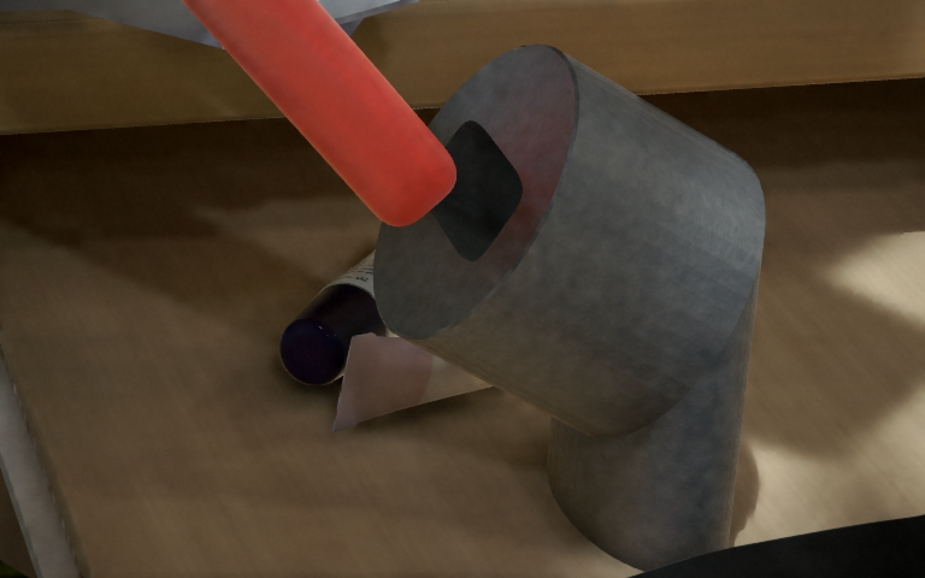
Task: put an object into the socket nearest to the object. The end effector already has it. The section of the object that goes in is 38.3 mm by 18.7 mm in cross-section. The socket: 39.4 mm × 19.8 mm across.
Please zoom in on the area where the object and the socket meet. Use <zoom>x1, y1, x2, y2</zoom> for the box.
<zoom>150, 20, 690, 560</zoom>
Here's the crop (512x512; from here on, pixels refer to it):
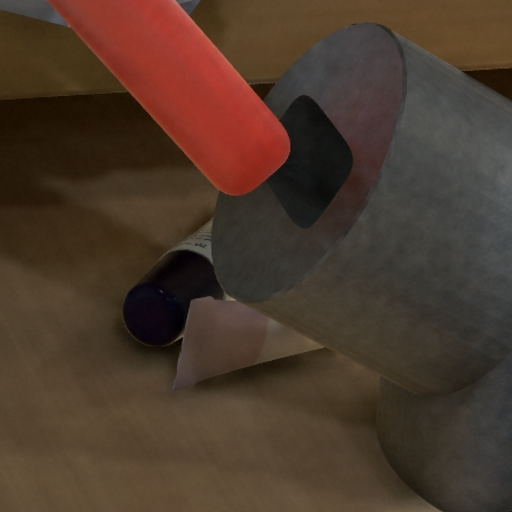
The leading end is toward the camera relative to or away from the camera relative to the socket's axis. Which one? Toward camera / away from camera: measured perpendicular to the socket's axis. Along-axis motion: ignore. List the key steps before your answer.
Leading end at (256, 163), socket at (304, 160)
Gap along the axis ≈ 7.7 mm
Pushed straight in, it lands at (286, 179)
Its miss has a component of 6.5 px away from the camera
Scale that way ≈ 2.2 px/mm
Offset = 6.5 / 2.2 = 3.0 mm
Final answer: away
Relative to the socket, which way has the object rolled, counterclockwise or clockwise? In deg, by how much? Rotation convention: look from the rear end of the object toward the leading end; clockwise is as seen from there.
2° counterclockwise
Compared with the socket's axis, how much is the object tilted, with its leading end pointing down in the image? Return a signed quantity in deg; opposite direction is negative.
17
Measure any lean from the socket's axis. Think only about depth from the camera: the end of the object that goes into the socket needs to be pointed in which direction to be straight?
Toward the camera
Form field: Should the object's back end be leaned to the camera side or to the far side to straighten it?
The back end should be leaned 4° to the far side.
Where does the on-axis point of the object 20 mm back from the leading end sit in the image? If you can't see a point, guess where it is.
(199, 98)
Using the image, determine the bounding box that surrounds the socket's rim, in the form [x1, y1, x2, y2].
[251, 84, 359, 239]
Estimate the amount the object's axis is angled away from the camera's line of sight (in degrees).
61
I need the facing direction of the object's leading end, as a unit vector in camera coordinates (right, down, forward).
[0.57, 0.64, 0.51]
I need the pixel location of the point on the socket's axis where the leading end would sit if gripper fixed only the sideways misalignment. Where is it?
(275, 143)
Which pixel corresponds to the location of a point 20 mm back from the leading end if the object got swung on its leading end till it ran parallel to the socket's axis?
(179, 120)
